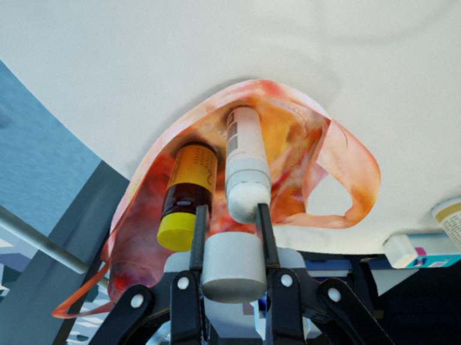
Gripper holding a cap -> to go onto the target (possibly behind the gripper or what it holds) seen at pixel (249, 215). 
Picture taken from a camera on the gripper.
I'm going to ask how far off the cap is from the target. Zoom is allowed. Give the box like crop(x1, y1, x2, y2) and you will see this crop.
crop(160, 180, 290, 310)
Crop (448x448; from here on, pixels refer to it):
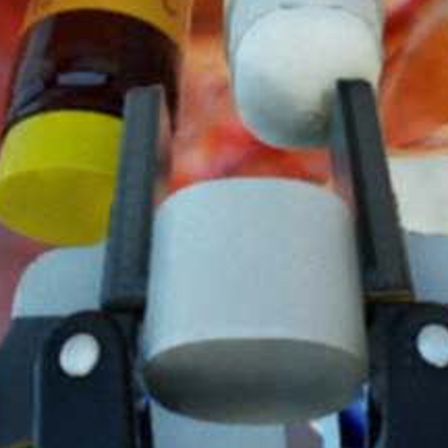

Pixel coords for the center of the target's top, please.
(307,120)

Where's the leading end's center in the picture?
(253,244)

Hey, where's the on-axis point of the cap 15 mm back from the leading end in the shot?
(254,344)

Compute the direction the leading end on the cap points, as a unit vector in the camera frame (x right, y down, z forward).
[0.00, -0.71, 0.70]

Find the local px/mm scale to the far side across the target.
3.1

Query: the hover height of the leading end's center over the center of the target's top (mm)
22.1

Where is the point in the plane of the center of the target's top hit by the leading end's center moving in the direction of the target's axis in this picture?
(253,127)

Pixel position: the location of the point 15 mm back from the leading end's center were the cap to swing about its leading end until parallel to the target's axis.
(253,344)

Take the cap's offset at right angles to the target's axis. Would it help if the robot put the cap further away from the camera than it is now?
No

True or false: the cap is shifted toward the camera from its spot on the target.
False

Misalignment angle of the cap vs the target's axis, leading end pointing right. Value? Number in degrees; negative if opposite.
0
